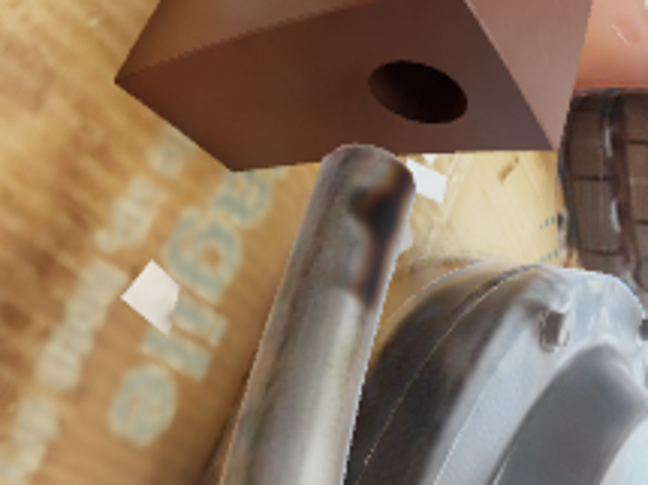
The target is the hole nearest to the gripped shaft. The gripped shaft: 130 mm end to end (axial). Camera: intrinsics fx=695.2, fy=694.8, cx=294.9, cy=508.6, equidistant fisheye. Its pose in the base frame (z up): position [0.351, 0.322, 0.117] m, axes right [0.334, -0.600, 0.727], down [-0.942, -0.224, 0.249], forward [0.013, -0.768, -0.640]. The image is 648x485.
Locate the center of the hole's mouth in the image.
(417,93)

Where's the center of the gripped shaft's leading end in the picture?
(370,166)

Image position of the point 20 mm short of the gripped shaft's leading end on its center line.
(340,282)

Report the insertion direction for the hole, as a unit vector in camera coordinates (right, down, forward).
[0.33, -0.94, 0.01]

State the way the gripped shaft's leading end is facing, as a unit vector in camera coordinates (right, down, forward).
[0.24, -0.96, 0.18]

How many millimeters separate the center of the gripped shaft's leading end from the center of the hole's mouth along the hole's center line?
15.8 mm

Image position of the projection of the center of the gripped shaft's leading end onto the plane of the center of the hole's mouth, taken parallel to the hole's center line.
(401,86)

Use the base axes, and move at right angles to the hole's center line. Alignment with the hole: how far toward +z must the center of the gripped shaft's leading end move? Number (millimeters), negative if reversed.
+1.6

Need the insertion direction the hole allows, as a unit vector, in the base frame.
[1.00, 0.00, 0.00]

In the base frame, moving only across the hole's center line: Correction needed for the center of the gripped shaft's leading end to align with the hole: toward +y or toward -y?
-y

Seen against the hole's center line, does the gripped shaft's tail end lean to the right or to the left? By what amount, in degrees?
right, 5.0°

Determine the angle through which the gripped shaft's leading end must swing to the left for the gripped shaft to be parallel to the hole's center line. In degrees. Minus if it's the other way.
-5.0

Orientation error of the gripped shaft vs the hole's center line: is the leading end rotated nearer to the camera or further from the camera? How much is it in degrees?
further, 9.7°

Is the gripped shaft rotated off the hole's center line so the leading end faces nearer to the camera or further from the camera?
further

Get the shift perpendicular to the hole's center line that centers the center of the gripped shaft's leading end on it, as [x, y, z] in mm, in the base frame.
[0.0, -2.2, 1.6]
